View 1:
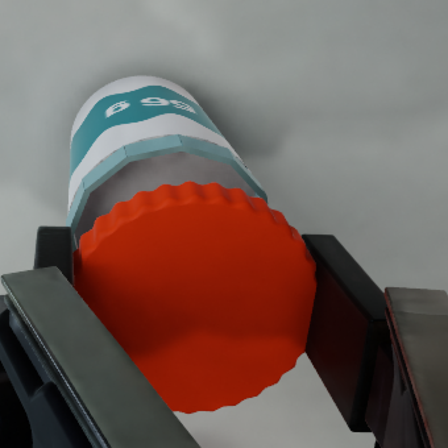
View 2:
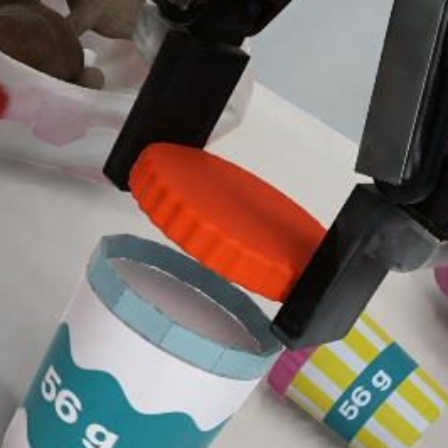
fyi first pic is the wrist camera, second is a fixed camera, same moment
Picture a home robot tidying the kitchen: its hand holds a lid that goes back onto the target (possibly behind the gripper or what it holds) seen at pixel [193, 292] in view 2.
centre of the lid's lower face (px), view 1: (186, 291)
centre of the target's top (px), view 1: (169, 238)
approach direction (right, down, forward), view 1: [-0.02, -0.43, 0.90]
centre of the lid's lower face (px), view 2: (233, 236)
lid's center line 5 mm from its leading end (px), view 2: (244, 217)
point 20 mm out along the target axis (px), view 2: (241, 215)
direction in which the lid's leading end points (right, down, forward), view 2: [-0.52, 0.80, 0.28]
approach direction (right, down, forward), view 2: [-0.52, 0.82, 0.21]
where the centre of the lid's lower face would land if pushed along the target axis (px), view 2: (200, 289)
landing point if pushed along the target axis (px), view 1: (174, 253)
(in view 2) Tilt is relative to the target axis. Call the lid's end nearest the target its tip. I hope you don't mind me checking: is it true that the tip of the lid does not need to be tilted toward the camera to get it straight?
No
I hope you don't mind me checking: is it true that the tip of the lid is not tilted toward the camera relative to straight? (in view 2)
Yes
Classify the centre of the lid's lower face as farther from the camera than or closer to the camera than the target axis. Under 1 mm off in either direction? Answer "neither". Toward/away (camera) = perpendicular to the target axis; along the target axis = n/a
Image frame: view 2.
farther
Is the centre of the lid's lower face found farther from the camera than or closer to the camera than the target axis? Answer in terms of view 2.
farther
